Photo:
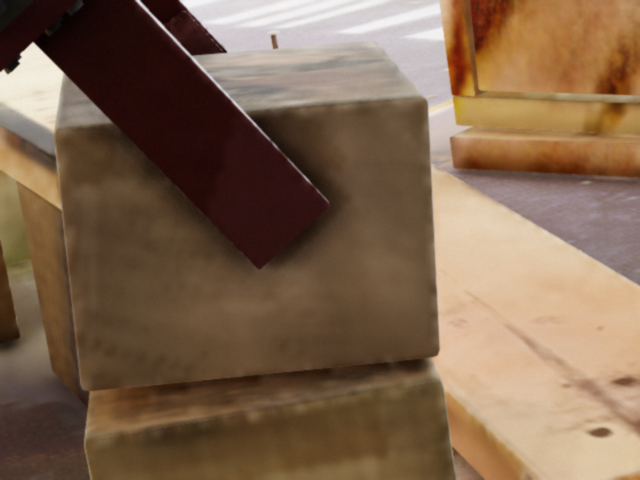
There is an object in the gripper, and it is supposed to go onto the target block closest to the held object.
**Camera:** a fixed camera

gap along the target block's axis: 5.4 mm
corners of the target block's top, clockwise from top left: (94, 326), (397, 275), (443, 378), (82, 440)
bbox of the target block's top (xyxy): [82, 275, 443, 440]
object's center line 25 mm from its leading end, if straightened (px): (235, 231)
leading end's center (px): (250, 322)
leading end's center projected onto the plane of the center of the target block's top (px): (253, 342)
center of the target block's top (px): (254, 350)
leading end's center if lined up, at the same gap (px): (251, 330)
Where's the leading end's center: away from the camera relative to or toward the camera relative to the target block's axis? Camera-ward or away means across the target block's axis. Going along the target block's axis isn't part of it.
away
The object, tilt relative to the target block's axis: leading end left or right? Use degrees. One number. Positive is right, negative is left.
-5
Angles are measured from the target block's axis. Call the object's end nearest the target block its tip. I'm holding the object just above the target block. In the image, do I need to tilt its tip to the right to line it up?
Yes
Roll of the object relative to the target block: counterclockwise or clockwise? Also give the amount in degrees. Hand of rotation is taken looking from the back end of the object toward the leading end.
1° counterclockwise
